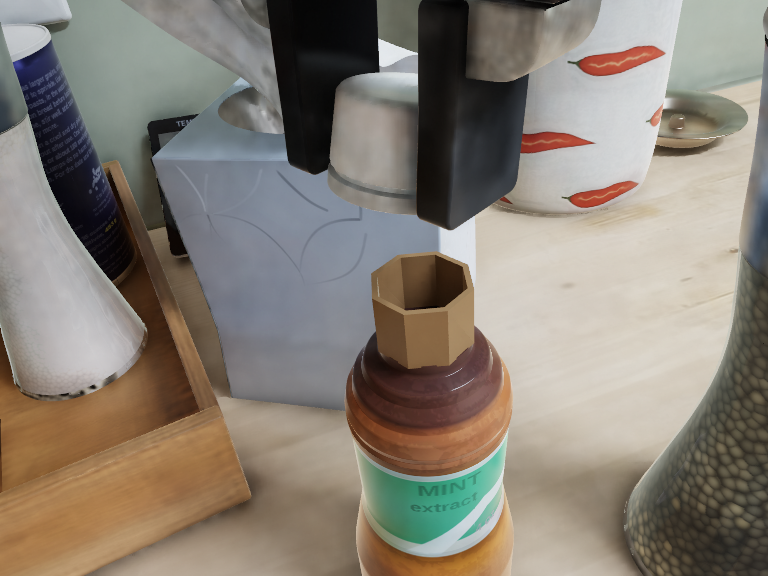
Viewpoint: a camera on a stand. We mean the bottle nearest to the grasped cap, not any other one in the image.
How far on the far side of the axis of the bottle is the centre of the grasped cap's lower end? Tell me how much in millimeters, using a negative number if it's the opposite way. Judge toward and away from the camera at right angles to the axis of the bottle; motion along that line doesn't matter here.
-3

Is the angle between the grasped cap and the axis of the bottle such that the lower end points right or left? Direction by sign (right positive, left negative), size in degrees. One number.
-8.7

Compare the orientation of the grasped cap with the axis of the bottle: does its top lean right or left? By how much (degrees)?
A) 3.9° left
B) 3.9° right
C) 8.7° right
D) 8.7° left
C

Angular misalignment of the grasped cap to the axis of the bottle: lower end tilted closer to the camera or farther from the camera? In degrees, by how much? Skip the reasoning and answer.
closer, 7.8°

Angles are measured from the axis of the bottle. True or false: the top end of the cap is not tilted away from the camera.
False
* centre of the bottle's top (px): [421, 281]
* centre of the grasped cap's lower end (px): [402, 185]
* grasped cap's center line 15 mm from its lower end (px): [409, 110]
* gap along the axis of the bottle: 27 mm
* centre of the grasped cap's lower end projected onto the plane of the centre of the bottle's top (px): [410, 290]
